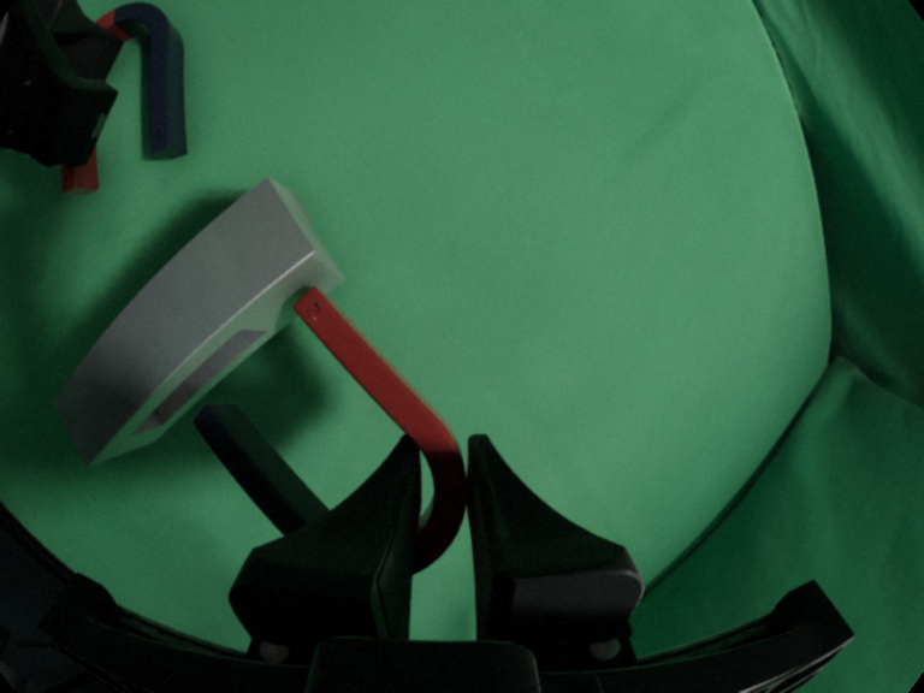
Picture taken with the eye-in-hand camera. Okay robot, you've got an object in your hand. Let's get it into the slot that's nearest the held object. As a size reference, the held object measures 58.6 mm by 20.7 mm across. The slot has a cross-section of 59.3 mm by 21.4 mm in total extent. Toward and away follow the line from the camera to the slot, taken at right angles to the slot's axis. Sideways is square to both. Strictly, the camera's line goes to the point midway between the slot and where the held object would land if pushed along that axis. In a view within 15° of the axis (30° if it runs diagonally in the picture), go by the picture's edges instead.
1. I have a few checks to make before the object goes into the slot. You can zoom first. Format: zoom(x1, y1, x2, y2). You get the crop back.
zoom(40, 130, 570, 660)
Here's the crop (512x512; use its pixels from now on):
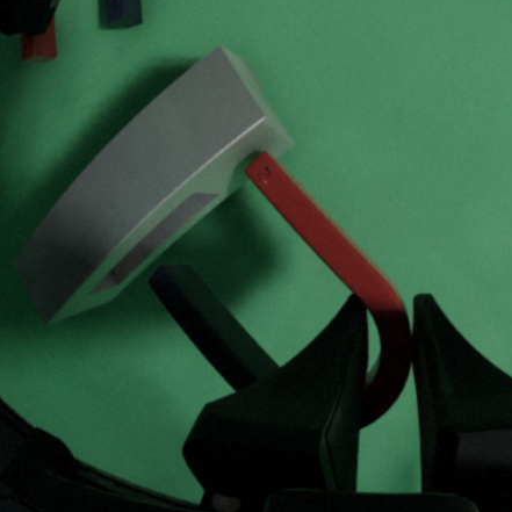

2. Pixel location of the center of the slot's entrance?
(149, 245)

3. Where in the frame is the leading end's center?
(212, 220)

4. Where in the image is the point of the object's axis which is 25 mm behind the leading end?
(260, 278)

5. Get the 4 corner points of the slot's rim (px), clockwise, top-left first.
(86, 295), (193, 192), (219, 194), (118, 285)

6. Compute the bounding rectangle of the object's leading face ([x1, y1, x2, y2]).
[144, 149, 283, 280]

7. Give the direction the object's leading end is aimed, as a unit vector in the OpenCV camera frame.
[-0.70, -0.71, 0.05]

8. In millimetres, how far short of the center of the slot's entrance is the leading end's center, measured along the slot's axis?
7.8 mm

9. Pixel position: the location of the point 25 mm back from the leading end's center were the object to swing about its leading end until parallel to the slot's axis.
(255, 283)

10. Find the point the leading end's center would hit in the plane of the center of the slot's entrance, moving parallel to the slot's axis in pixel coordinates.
(200, 201)

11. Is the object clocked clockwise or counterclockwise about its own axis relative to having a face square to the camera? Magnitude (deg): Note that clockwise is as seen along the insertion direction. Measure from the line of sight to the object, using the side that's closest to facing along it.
18° counterclockwise

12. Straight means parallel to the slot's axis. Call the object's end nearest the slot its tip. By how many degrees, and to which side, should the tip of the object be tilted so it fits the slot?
4° to the right

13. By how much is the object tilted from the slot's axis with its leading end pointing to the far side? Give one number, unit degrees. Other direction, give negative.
+10

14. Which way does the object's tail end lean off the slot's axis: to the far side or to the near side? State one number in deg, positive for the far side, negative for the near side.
-10
